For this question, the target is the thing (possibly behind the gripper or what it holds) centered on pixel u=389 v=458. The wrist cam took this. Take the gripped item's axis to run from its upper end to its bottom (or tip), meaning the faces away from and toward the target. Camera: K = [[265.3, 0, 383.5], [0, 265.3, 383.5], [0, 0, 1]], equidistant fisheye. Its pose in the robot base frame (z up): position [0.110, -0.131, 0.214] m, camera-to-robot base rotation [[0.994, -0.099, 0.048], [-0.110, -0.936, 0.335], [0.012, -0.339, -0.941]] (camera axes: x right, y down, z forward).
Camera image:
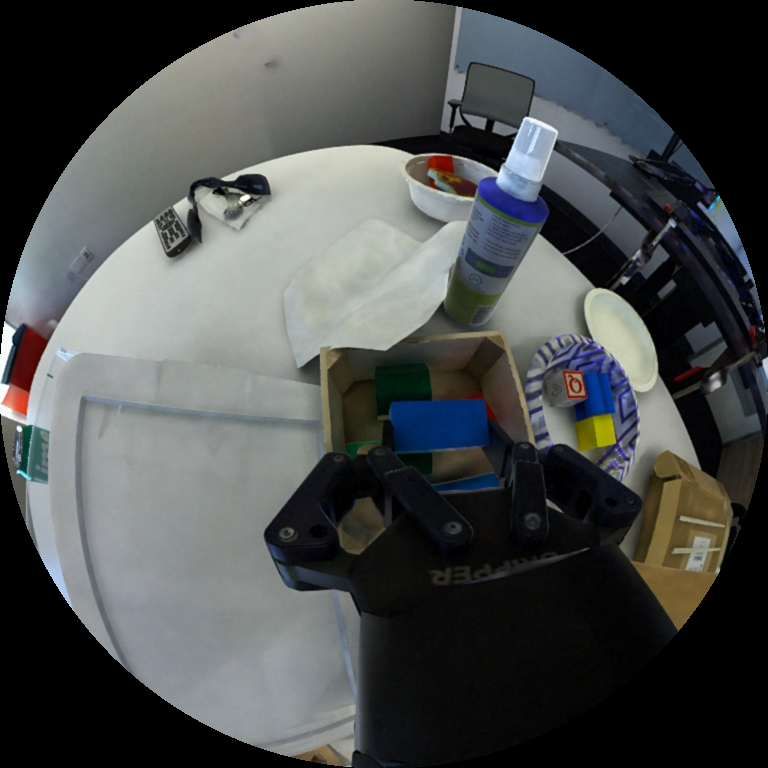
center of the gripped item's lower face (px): (432, 431)
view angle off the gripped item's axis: 15°
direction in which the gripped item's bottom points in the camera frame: [-0.03, 0.32, 0.95]
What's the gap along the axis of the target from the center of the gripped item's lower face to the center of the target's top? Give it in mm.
Hard to tell when looking along the axis: about 0 to 16 mm. A look from the side would settle it.
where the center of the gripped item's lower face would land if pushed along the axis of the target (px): (431, 431)
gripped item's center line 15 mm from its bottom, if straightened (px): (436, 427)
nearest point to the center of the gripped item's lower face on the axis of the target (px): (389, 458)
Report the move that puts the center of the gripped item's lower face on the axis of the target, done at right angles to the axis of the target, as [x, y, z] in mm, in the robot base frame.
[-31.0, -14.9, 0.0]
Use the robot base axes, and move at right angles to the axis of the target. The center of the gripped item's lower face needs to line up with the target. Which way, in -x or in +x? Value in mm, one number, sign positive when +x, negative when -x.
-31.0
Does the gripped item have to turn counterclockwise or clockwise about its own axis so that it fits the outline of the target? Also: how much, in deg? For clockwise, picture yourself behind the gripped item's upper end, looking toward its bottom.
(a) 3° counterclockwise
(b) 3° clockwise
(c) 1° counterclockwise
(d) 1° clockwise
a
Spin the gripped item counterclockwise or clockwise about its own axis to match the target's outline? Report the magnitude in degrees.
counterclockwise, 3°
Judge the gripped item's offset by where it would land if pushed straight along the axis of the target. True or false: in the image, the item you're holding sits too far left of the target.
False
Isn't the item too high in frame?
Yes
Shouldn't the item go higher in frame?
No
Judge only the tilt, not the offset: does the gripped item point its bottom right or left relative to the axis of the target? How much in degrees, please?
left, 1°
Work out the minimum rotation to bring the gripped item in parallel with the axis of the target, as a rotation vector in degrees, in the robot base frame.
[-1, -1, 0]
